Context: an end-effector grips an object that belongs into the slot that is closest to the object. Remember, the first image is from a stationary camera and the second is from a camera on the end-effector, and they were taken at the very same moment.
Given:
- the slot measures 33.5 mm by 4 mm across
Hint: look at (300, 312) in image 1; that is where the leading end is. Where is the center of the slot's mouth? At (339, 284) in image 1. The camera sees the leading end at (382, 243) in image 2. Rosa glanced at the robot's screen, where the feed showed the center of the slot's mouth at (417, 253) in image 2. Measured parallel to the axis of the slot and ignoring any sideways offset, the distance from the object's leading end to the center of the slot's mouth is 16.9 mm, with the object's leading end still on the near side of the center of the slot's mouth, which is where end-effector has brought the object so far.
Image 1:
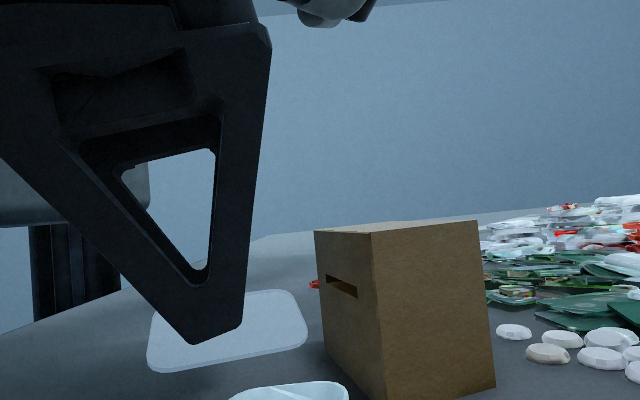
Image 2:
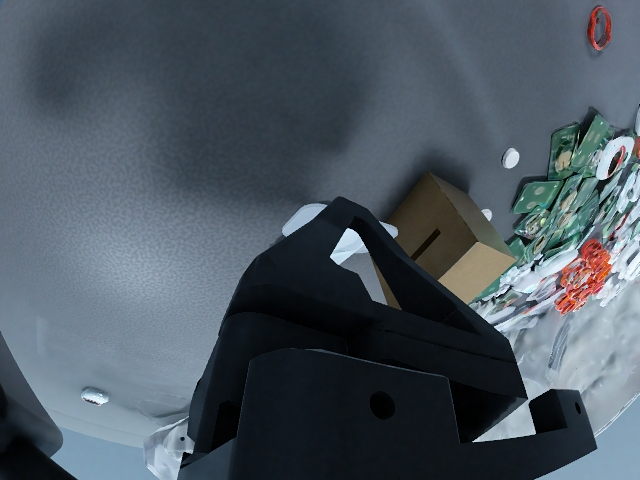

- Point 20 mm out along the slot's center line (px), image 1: (286, 293)
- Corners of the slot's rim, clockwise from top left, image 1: (325, 273), (356, 286), (357, 299), (326, 283)
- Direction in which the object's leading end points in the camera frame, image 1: [0.95, -0.06, 0.31]
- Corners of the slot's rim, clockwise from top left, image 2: (437, 227), (440, 233), (398, 278), (395, 272)
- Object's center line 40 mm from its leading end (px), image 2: (306, 223)
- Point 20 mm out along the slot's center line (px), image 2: (386, 244)
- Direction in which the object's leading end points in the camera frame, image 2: [0.88, 0.21, 0.43]
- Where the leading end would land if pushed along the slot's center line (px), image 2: (407, 251)
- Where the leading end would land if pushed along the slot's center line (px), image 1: (345, 304)

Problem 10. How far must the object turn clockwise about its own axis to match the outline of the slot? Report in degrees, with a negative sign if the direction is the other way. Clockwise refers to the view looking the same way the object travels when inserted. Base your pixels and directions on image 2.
-23

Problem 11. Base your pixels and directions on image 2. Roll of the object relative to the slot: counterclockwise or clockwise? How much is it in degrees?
Clockwise, 23 degrees

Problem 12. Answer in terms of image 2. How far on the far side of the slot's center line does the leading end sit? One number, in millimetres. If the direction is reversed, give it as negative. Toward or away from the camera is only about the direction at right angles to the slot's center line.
7.8

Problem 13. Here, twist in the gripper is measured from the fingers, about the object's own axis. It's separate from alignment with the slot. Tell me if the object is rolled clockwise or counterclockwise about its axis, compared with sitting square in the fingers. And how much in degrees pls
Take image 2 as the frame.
Clockwise, 22 degrees

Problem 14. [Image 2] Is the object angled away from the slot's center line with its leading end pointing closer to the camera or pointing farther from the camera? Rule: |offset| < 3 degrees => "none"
none

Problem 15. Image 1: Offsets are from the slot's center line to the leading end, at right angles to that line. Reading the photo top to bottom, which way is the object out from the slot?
Toward the bottom

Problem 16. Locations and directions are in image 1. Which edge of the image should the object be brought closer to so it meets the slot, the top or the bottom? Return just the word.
top
